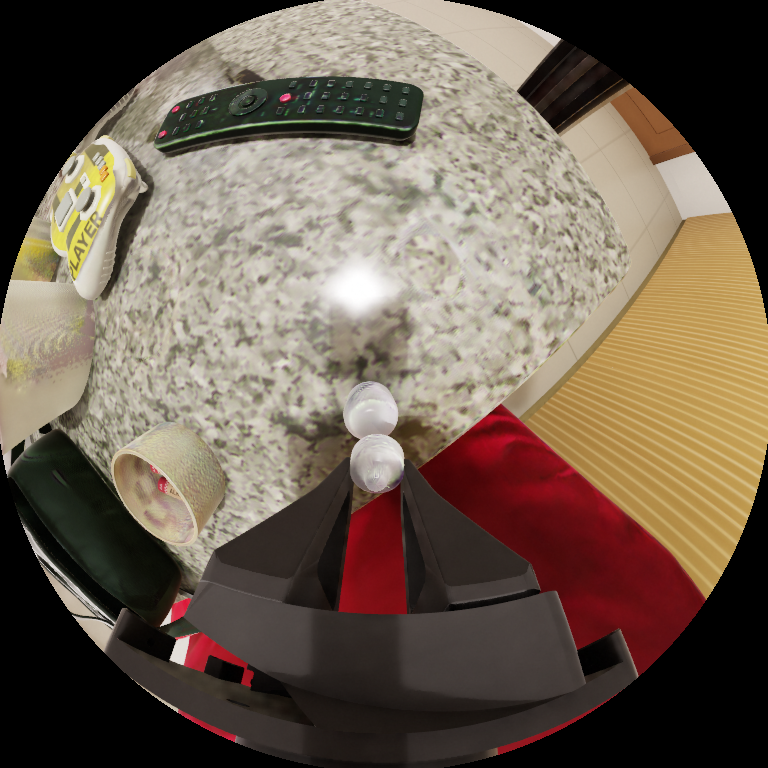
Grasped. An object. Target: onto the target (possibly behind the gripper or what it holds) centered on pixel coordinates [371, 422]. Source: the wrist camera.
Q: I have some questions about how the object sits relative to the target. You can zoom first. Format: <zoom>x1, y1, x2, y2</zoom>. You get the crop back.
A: <zoom>310, 360, 440, 490</zoom>
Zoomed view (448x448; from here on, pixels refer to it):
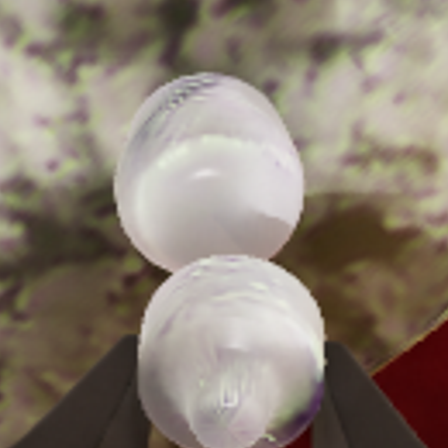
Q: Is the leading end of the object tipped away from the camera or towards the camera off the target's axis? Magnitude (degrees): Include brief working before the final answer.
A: Leading end at x=233, y=332
20 mm back along its center line: x=227, y=423
If it were straight, that would be at x=242, y=423
The difference has a component of 1.6 px towards the camera
At about 7.37 px/mm, that's 1.6 / 7.37 = 0.2 mm
Its rear end leans asin(0.2 / 20) = 1° that way, so its leading end points away from the camera
Answer: 1° away
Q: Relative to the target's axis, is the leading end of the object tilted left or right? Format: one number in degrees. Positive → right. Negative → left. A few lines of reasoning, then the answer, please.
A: Leading end at x=233, y=332
20 mm back along its center line: x=227, y=423
If it were straight, that would be at x=242, y=423
The difference has a component of 14.9 px left
At about 9.3 px/mm, that's 14.9 / 9.3 = 1.6 mm
Its rear end leans asin(1.6 / 20) = 5° that way, so its leading end points right
Answer: 5
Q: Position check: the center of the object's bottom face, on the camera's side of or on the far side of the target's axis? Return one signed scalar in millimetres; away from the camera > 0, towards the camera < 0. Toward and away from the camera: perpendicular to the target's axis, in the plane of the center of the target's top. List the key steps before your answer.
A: Leading end at x=233, y=332, target at x=211, y=213
Gap along the axis ≈ 22.5 mm
Pushed straight on, it lands at x=226, y=257
Its miss has a component of 44.2 px away from the camera
Scale that way ≈ 6.16 px/mm
Offset = 44.2 / 6.16 = 7.2 mm
Answer: 7.2
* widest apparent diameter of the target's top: 116 px
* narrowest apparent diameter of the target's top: 106 px
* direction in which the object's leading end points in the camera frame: [0.01, -0.25, 0.97]
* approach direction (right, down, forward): [-0.07, -0.25, 0.97]
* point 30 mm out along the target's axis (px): x=217, y=313
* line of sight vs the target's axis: 23°
